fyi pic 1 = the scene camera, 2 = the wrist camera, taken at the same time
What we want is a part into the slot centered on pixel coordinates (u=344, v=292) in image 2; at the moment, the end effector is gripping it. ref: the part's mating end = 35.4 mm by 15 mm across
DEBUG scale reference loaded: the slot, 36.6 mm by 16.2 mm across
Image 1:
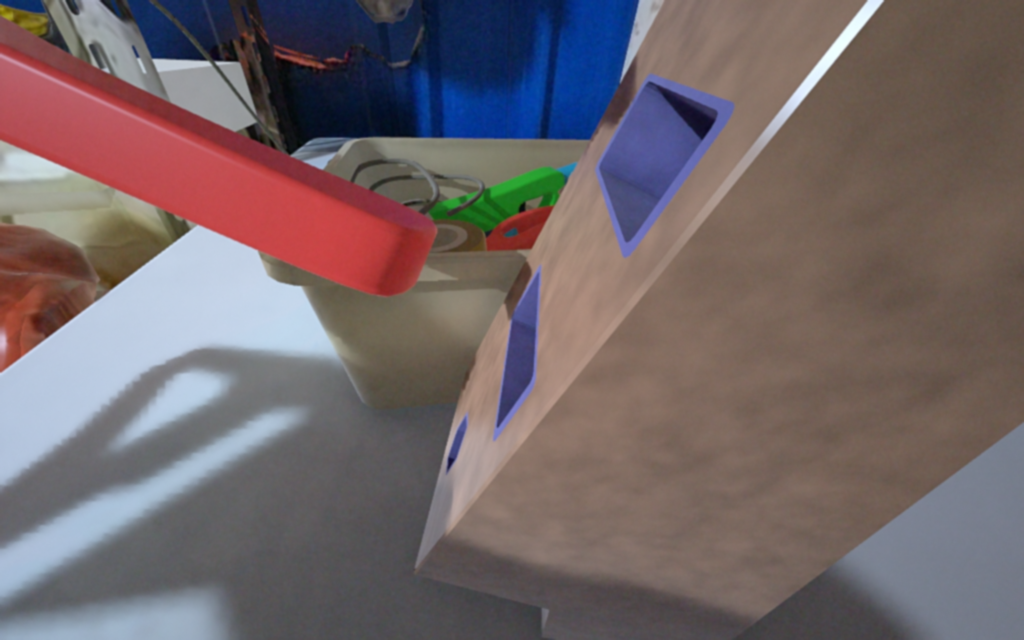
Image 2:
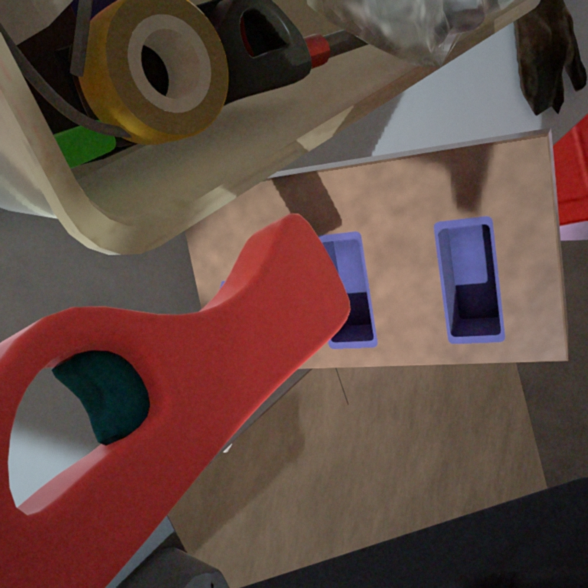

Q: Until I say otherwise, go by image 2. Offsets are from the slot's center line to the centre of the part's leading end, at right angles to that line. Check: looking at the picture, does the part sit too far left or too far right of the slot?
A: Too far left

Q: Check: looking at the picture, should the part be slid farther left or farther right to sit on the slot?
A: Farther right

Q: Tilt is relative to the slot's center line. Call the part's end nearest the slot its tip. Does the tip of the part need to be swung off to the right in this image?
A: Yes.

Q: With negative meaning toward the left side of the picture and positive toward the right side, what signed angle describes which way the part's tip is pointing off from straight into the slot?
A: -2°

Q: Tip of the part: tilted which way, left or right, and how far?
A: 2° to the left

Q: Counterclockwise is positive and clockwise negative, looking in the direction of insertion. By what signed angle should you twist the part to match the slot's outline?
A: -20°

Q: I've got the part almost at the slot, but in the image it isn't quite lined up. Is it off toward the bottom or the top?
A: top
